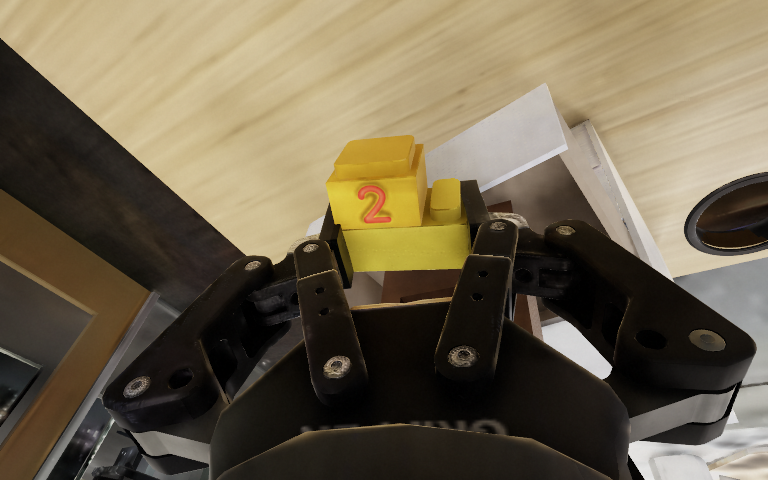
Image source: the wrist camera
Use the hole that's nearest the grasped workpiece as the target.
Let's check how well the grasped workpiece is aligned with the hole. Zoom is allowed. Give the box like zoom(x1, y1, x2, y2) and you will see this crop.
zoom(310, 80, 620, 390)
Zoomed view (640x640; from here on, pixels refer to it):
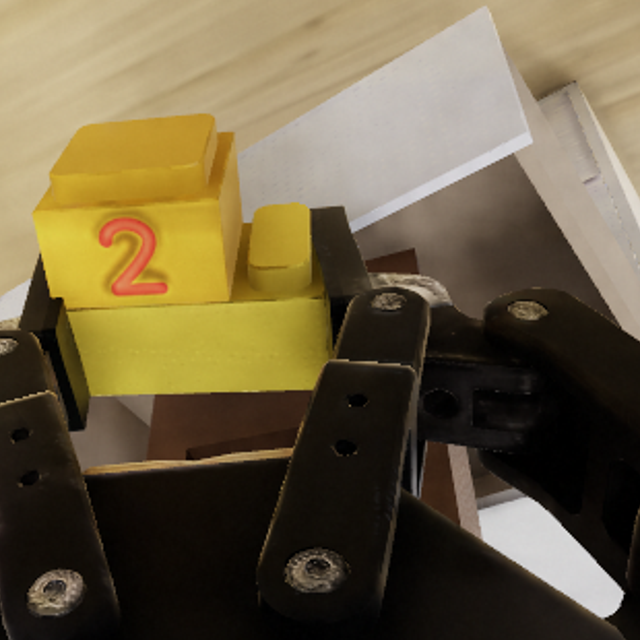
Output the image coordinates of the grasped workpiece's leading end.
(207, 346)
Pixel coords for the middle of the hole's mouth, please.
(281, 489)
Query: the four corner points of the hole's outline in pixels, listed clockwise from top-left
(186, 448), (386, 409), (400, 540), (173, 571)
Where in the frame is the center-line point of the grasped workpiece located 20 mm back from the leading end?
(195, 257)
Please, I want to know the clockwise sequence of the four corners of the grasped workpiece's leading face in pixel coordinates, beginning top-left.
(106, 311), (327, 300), (330, 390), (74, 397)
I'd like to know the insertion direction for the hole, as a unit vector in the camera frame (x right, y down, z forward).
[0.41, 0.67, 0.61]
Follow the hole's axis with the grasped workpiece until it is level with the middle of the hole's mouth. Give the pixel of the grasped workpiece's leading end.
(278, 472)
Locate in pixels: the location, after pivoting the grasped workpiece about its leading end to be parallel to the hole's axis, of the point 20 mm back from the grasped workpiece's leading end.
(166, 275)
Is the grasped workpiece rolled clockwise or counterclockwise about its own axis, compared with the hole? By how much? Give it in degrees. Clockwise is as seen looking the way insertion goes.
1° counterclockwise
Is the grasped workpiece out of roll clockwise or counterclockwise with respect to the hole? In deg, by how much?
1° counterclockwise
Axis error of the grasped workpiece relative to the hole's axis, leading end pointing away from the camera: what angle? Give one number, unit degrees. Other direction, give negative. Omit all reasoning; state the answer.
-6
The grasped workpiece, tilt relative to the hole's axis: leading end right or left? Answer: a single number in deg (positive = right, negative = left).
-18
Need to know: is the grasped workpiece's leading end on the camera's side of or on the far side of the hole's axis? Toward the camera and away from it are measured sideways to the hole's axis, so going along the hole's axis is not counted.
Far side
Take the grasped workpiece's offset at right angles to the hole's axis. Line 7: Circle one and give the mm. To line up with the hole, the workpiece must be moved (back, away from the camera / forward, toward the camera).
Forward, toward the camera, 5 mm
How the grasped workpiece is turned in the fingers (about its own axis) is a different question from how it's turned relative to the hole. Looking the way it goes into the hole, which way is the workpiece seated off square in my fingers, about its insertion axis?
Clockwise
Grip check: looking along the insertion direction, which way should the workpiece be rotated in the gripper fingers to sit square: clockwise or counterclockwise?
Counterclockwise
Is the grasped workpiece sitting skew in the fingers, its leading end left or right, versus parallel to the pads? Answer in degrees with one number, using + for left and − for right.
1
